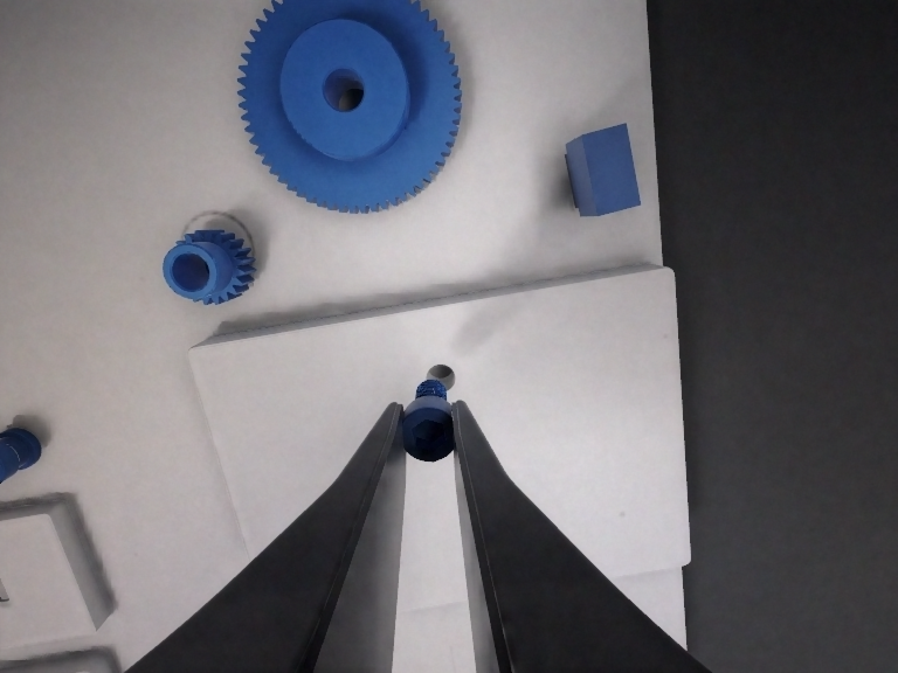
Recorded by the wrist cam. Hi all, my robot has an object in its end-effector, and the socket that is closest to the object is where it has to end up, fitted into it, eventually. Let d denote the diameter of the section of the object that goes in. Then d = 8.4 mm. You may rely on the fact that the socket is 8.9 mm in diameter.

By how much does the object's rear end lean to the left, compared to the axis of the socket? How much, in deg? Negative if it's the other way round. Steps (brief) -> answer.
Leading end at [431, 393]
20 mm back along its center line: [429, 421]
If it were straight, that would be at [430, 422]
The difference has a component of 0.9 px to the left
At about 4.29 px/mm, that's 0.9 / 4.29 = 0.2 mm
Its rear end leans asin(0.2 / 20) = 1° that way, so its leading end points to the right
Answer: 1
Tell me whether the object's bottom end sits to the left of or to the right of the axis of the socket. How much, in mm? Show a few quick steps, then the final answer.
Leading end at [431, 393], socket at [440, 378]
Gap along the axis ≈ 19.3 mm
Pushed straight in, it lands at [431, 371]
Its miss has a component of 8.9 px to the left
Scale that way ≈ 3.21 px/mm
Offset = 8.9 / 3.21 = 2.8 mm
Answer: left, 2.8 mm
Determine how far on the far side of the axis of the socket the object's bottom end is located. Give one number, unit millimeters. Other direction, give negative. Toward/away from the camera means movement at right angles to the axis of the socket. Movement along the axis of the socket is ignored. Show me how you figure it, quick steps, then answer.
Leading end at [431, 393], socket at [440, 378]
Gap along the axis ≈ 19.3 mm
Pushed straight in, it lands at [431, 371]
Its miss has a component of 6.8 px nearer to the camera
Scale that way ≈ 3.06 px/mm
Offset = 6.8 / 3.06 = 2.2 mm
Answer: -2.2
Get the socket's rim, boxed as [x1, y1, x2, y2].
[426, 364, 455, 392]
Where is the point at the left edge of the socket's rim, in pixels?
[426, 378]
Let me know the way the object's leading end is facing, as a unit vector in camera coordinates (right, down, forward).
[-0.01, -0.22, 0.98]
